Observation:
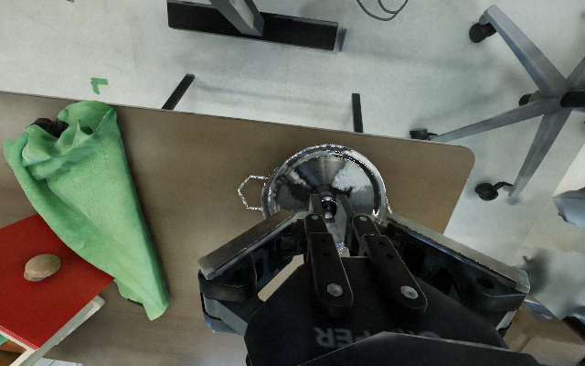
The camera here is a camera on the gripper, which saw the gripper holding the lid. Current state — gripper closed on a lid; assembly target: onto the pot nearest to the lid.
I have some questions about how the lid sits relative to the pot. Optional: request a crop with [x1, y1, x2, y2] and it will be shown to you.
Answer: [210, 50, 460, 300]
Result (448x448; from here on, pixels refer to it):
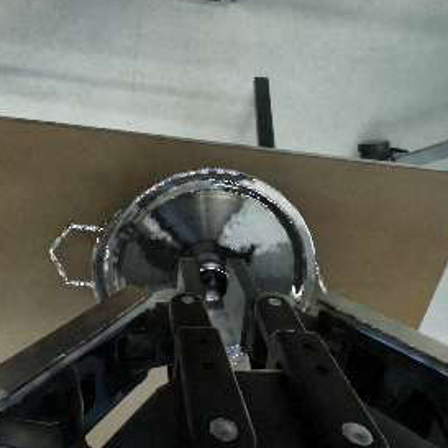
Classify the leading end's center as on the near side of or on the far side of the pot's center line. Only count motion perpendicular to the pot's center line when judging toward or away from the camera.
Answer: Near side
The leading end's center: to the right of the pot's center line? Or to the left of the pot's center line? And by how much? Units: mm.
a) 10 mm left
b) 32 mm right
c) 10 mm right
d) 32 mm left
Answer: c
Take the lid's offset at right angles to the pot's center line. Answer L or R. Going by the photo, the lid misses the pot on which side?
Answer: R
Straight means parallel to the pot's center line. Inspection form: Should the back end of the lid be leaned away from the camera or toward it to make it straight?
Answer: The back end should be leaned 7° away from the camera.
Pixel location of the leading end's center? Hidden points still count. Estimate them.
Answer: (208, 273)
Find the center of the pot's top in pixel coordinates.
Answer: (187, 278)
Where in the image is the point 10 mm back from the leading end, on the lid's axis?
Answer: (210, 281)
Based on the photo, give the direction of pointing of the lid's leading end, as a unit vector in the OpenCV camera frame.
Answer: [0.06, -0.25, 0.97]
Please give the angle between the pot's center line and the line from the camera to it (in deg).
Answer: 27
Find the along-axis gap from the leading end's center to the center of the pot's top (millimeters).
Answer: 10
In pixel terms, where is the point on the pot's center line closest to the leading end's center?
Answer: (188, 288)
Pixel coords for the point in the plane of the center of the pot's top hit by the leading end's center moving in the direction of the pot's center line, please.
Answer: (206, 264)
